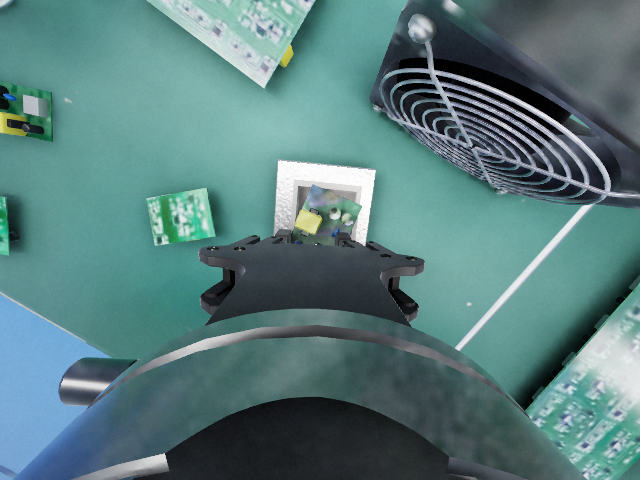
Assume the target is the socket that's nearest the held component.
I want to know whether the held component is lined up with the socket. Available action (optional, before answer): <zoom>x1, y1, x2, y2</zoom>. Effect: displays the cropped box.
<zoom>240, 110, 410, 280</zoom>
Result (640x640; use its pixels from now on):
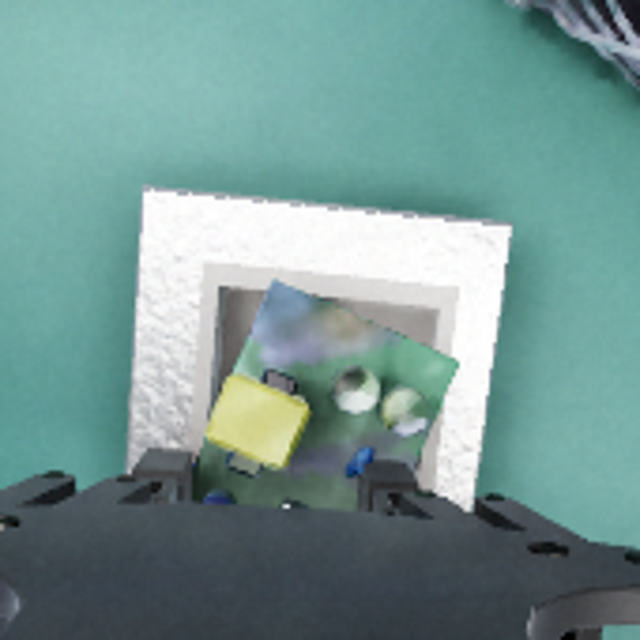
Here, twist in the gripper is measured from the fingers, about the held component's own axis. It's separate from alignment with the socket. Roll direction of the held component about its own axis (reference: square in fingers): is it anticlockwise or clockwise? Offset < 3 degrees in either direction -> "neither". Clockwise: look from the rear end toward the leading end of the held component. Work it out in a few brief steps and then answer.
Across its leading end, its midline runs from x=259, y=568 to x=367, y=320
Square in the fingers, that would run from x=305, y=578 to x=320, y=308
So it's rolled about 20° clockwise
Final answer: clockwise
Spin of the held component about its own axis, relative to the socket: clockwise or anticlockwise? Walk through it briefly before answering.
Across its leading end, its midline runs from x=259, y=568 to x=367, y=320
Matched to the socket, that would run from x=299, y=578 to x=326, y=309
So it's rolled about 18° clockwise
Final answer: clockwise
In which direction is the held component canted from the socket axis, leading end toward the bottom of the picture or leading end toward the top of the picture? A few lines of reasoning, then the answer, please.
Leading end at x=312, y=445
10 mm back along its center line: x=314, y=450
If it were straight, that would be at x=309, y=457
The difference has a component of 6.2 px toward the top of the picture
At about 5.84 px/mm, that's 6.2 / 5.84 = 1.1 mm
Its rear end leans asin(1.1 / 10) = 6° that way, so its leading end points toward the bottom of the picture
Final answer: down
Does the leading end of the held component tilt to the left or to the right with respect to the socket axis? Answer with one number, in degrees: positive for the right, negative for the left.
-5
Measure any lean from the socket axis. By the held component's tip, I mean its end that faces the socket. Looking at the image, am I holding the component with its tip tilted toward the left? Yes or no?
Yes
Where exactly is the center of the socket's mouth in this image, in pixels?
x=314, y=438
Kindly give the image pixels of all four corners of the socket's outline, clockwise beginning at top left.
x=218, y=285, x=440, y=308, x=404, y=584, x=197, y=560
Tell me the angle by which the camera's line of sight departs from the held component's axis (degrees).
5
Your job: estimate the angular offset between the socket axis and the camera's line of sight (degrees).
11
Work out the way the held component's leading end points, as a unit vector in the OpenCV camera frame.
[-0.02, -0.12, 0.99]
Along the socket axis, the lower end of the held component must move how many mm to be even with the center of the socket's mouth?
Hard to tell when looking along the axis: about 0 to 19 mm. A look from the side would help.
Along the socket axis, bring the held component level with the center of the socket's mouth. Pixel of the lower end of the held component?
x=315, y=438
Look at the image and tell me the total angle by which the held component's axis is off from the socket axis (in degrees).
8
